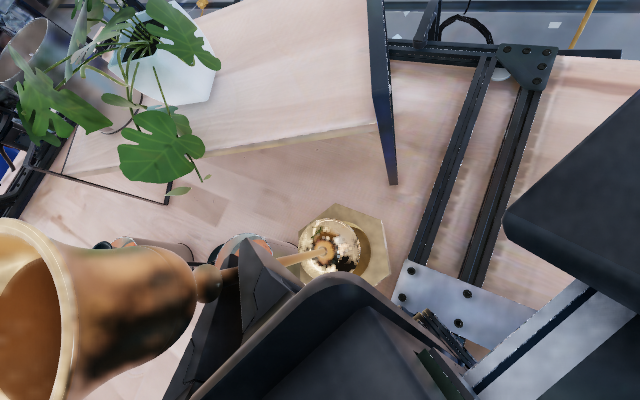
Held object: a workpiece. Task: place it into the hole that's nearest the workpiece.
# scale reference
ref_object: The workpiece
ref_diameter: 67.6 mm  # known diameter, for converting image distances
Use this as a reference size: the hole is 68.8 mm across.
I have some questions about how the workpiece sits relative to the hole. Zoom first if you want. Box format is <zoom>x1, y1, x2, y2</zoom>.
<zoom>50, 20, 400, 370</zoom>
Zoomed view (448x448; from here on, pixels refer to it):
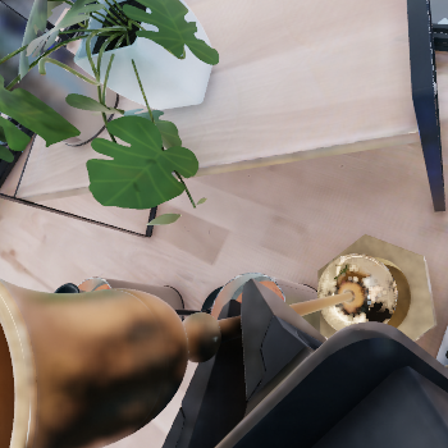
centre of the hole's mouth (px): (371, 295)
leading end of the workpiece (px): (356, 294)
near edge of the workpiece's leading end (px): (395, 306)
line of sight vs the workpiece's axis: 11°
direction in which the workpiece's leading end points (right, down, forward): [0.22, 0.15, 0.96]
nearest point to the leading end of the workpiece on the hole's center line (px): (366, 294)
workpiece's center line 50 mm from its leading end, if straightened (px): (336, 287)

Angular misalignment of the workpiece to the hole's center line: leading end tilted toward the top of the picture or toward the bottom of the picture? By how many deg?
up, 6°

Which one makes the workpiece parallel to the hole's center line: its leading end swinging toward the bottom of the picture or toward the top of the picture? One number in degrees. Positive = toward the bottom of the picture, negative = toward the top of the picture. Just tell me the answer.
6

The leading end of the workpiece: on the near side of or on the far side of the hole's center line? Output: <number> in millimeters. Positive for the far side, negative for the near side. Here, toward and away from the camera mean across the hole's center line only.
8.5

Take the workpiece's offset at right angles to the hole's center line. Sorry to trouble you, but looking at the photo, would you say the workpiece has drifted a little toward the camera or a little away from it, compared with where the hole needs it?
away

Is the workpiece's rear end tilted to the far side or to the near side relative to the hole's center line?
near side

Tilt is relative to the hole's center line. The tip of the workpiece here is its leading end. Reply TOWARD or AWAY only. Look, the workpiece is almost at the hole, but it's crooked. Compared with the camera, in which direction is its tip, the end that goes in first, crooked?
AWAY
